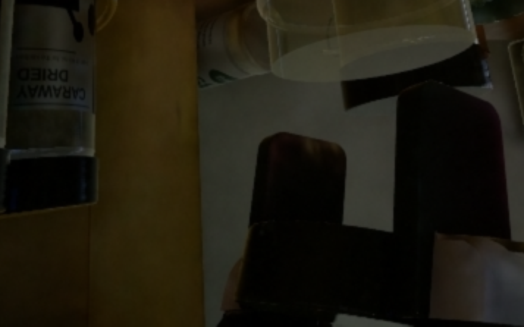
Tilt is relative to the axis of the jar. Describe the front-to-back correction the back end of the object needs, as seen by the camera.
Leaning away from the camera

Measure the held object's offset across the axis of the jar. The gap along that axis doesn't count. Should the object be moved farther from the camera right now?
No

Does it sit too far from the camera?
Yes.

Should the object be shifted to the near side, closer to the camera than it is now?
Yes

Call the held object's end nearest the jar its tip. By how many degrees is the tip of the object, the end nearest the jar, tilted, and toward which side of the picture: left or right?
16° to the right

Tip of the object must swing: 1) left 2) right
1

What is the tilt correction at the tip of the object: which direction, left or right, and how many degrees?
Left, 16°

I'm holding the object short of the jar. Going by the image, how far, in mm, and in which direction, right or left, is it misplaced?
8 mm, left

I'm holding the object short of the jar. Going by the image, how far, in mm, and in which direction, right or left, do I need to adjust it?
8 mm, right

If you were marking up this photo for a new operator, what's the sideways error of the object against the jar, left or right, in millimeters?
Left, 8 mm
